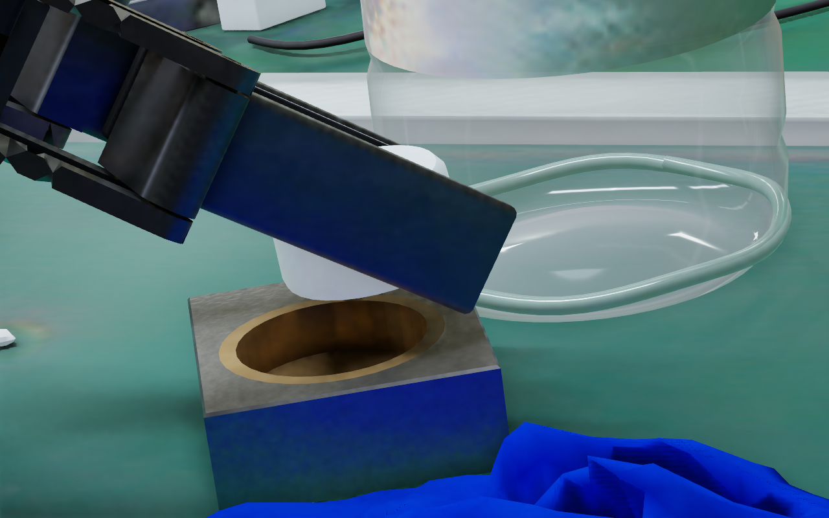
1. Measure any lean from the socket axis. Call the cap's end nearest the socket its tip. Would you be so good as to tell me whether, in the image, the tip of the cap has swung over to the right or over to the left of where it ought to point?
It has swung 6° over to the right.

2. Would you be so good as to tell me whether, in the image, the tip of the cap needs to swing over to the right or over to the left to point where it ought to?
It needs to swing 6° over to the left.

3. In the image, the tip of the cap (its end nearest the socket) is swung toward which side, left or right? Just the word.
right

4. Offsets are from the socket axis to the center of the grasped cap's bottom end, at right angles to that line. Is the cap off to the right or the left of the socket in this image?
The right

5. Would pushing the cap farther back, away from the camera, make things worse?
Yes

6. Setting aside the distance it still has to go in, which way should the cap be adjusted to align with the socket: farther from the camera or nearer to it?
Nearer

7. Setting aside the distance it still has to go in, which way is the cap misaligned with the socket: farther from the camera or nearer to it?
Farther
